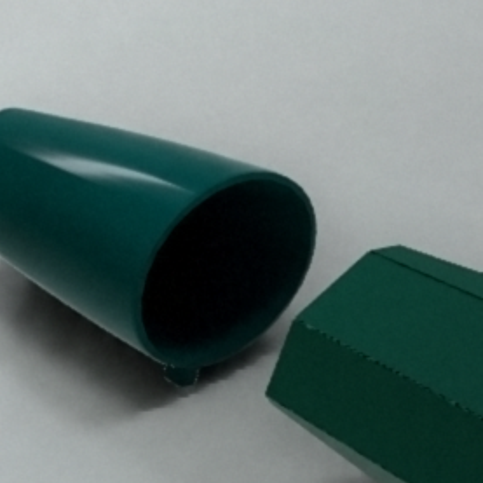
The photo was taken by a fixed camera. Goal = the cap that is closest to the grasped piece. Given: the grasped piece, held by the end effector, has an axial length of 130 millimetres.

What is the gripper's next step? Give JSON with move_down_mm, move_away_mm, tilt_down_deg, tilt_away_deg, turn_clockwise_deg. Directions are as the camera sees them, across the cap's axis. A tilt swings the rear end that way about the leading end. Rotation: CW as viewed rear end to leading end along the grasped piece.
{"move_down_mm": -0.1, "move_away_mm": 6.0, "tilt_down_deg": -2, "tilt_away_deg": -3, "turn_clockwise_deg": 0}
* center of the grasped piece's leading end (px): [364, 339]
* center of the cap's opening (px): [224, 275]
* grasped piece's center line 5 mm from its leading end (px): [432, 374]
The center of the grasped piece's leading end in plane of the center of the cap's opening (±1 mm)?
no
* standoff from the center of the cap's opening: 17.6 mm
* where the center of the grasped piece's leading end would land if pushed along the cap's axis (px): [178, 254]
